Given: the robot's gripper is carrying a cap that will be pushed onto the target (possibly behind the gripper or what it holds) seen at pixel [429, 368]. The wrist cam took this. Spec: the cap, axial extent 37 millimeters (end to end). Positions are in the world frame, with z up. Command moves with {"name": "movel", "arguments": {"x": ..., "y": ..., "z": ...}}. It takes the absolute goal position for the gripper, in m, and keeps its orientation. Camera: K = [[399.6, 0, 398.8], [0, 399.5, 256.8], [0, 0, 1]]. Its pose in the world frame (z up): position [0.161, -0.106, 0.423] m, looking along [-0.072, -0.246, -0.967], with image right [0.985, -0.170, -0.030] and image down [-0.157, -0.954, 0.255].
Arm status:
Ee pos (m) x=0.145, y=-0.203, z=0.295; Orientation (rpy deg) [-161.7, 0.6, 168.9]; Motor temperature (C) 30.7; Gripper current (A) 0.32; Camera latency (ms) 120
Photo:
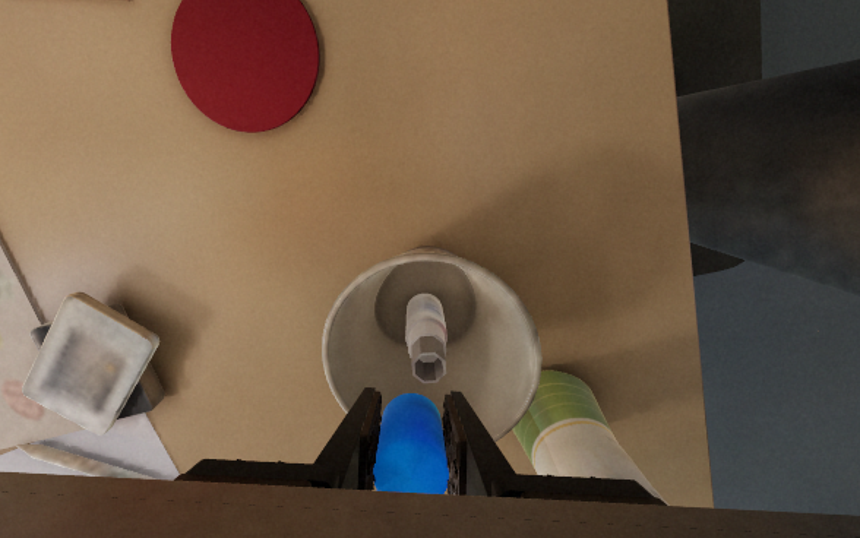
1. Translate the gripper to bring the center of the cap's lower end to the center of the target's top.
{"name": "movel", "arguments": {"x": 0.154, "y": -0.208, "z": 0.248}}
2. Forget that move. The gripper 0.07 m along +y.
{"name": "movel", "arguments": {"x": 0.145, "y": -0.133, "z": 0.295}}
